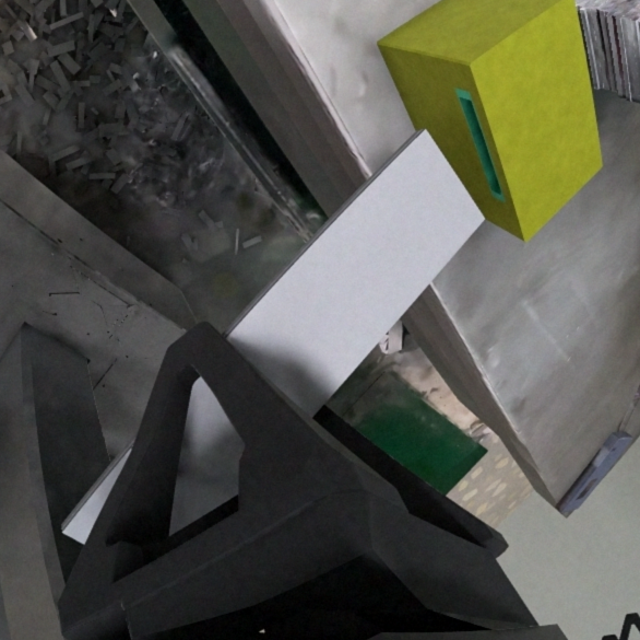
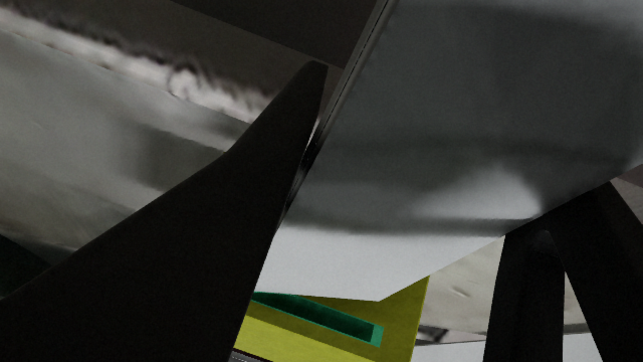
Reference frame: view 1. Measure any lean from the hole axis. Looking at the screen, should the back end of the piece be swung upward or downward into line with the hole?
upward
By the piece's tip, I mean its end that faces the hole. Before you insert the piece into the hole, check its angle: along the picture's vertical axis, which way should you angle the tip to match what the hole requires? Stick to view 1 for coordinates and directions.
Down
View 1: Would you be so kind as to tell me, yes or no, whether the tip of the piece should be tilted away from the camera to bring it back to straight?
No
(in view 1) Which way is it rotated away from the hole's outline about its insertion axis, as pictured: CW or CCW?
CCW
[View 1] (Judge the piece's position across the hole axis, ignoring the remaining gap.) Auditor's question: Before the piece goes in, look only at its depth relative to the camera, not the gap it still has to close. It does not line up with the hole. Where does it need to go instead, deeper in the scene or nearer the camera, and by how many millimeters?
Nearer the camera, 4.3 mm
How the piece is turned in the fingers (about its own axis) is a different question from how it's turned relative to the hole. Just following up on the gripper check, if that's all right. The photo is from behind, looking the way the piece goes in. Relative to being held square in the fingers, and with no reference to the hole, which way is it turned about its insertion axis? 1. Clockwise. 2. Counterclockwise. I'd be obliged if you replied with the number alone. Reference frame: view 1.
2
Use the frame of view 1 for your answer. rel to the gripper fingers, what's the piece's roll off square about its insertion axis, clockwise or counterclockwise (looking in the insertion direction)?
counterclockwise
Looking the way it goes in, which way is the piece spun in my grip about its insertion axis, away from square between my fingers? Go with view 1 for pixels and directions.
Counterclockwise
